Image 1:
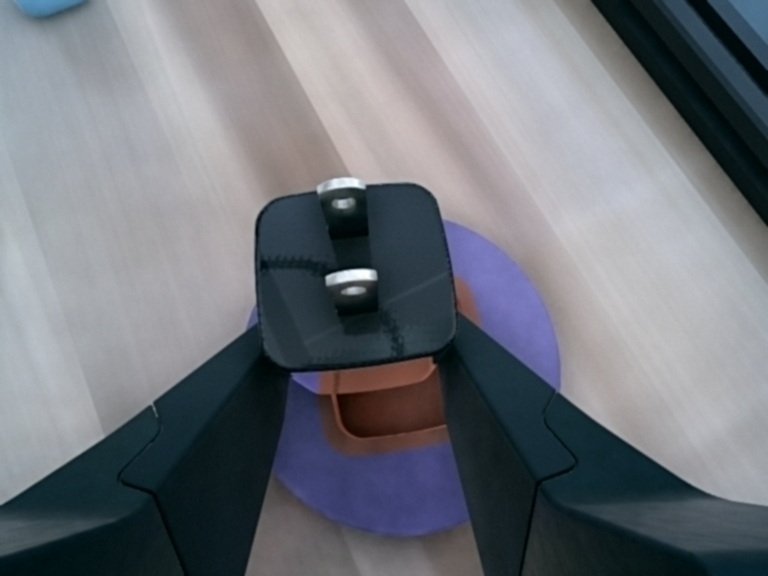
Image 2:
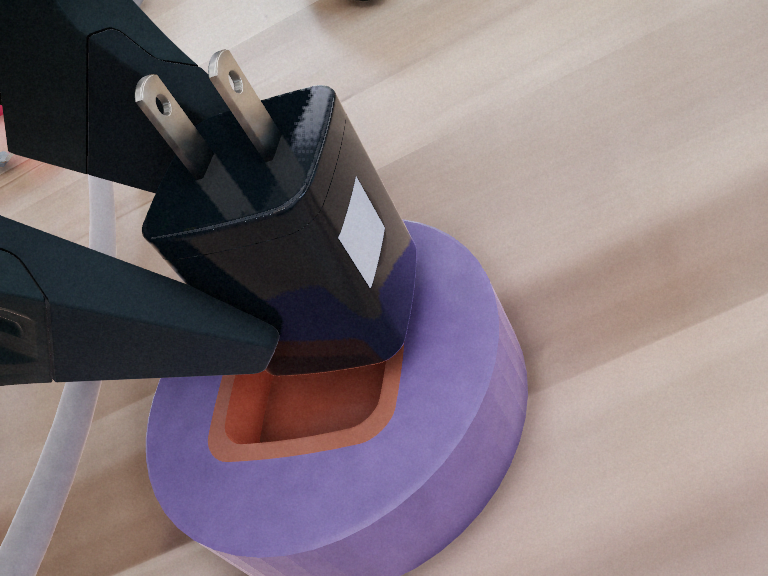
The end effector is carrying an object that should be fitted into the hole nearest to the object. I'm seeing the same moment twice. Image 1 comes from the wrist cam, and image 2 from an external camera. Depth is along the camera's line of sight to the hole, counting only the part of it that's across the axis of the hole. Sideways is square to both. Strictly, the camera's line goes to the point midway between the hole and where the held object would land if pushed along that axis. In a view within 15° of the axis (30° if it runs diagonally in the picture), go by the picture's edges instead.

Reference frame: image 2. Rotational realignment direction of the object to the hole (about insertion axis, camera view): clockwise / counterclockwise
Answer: counterclockwise
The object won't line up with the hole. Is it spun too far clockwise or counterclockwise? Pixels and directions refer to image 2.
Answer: It's spun 2.5° too far clockwise.
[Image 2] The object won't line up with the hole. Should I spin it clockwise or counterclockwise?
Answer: Spin it 2.5° counterclockwise.
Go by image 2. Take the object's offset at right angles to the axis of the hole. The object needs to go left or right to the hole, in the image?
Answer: Left
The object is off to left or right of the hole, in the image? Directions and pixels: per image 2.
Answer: Right
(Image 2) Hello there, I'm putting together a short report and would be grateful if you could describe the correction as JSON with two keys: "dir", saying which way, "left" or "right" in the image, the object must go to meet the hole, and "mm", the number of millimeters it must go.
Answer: {"dir": "left", "mm": 11.4}
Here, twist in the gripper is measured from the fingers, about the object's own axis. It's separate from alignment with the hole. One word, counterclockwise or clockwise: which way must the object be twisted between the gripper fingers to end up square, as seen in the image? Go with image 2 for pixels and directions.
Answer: clockwise
